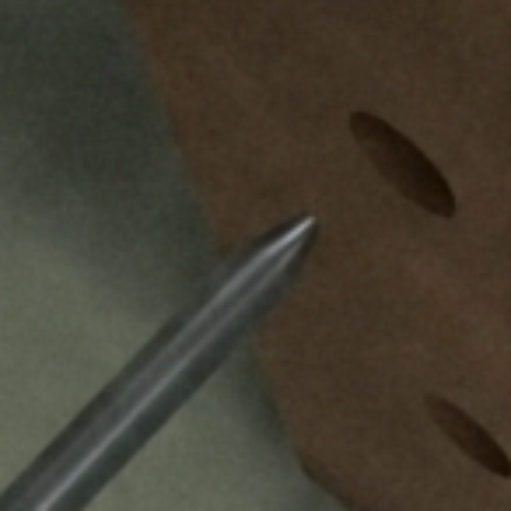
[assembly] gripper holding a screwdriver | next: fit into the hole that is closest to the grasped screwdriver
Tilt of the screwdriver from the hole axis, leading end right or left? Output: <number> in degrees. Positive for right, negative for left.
-1
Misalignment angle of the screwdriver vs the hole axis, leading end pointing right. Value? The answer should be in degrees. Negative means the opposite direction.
-1
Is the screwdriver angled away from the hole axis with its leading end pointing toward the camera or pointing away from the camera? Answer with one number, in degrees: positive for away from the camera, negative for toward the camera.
0
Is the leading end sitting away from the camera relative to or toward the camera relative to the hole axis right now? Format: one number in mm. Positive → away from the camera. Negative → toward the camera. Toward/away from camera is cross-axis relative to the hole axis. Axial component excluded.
-2
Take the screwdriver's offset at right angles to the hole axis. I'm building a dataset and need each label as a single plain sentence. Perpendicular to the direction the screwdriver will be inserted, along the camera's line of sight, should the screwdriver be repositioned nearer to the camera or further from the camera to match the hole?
It should be repositioned further from the camera.
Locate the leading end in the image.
[311, 220]
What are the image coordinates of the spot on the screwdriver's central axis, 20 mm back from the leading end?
[98, 445]
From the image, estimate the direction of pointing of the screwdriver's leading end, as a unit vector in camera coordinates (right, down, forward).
[0.69, -0.72, 0.13]
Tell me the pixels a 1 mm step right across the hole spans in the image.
15.4
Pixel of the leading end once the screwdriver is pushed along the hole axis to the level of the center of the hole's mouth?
[391, 138]
